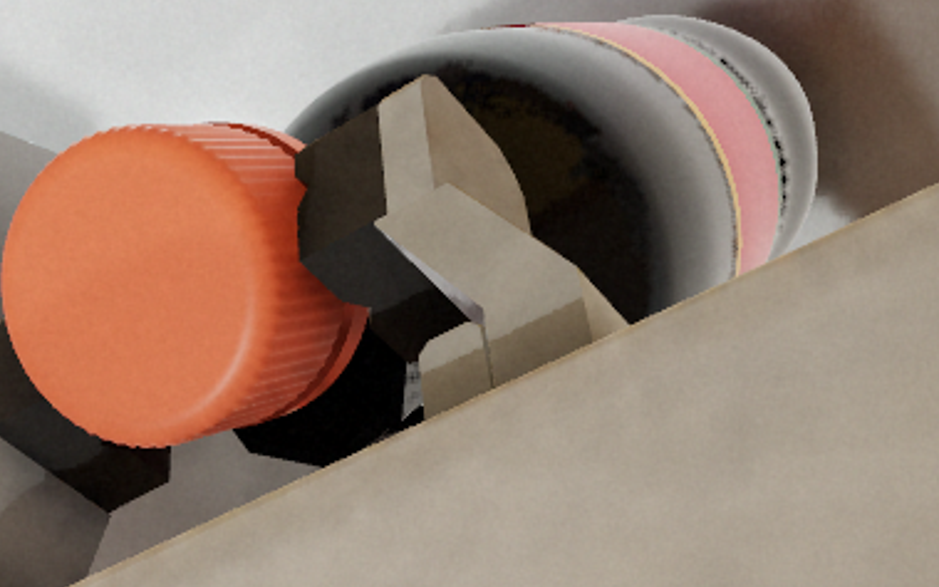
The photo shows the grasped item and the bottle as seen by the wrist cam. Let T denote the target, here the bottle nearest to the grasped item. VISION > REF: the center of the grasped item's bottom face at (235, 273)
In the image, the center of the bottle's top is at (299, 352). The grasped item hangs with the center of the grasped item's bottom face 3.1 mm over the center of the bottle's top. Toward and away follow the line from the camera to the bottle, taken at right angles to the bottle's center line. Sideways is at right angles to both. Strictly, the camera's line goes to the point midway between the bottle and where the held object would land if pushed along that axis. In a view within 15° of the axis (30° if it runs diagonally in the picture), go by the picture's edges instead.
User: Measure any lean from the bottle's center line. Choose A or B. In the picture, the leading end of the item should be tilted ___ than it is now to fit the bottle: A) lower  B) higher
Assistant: B
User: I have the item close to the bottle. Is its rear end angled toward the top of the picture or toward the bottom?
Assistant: Top
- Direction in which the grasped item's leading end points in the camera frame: [0.46, -0.06, 0.89]
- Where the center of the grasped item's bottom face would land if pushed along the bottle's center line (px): (247, 268)
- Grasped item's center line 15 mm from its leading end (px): (161, 283)
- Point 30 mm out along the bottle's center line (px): (163, 425)
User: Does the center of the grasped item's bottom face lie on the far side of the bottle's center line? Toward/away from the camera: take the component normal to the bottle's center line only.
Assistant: Yes
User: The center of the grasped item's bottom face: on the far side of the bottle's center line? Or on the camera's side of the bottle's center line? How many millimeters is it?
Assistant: 1.3 mm to the far side
